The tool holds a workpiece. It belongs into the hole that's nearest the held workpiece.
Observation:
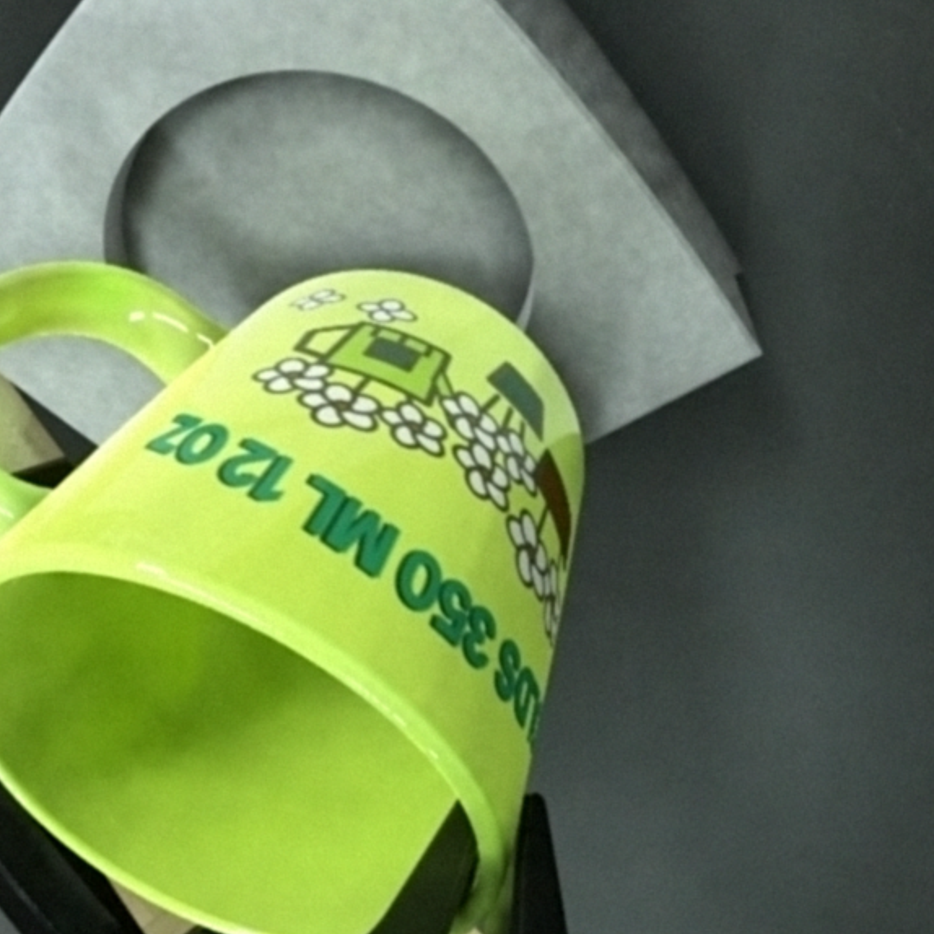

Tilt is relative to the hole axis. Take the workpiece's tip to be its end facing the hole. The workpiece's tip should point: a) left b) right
a

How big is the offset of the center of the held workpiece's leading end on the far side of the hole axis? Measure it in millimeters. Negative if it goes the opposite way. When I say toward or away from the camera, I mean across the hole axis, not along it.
+31

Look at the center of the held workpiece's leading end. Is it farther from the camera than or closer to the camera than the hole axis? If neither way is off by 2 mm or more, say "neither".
Farther

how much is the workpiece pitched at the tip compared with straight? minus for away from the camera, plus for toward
-10°

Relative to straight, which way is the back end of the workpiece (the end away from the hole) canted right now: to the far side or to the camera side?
Camera side

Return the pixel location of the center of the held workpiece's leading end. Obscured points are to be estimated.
(391, 452)

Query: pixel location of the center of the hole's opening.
(309, 280)

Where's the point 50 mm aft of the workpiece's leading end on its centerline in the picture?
(308, 597)

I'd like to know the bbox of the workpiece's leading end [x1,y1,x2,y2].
[220, 268, 582, 600]

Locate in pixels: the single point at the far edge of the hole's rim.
(280, 434)

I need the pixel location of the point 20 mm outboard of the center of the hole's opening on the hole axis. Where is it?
(288, 338)

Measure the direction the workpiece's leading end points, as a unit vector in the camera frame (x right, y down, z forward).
[0.28, -0.57, 0.78]

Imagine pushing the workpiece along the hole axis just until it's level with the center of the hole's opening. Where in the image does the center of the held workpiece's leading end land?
(397, 418)

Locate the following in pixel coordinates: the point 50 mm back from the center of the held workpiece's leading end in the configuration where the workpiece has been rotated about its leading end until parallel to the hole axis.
(357, 645)
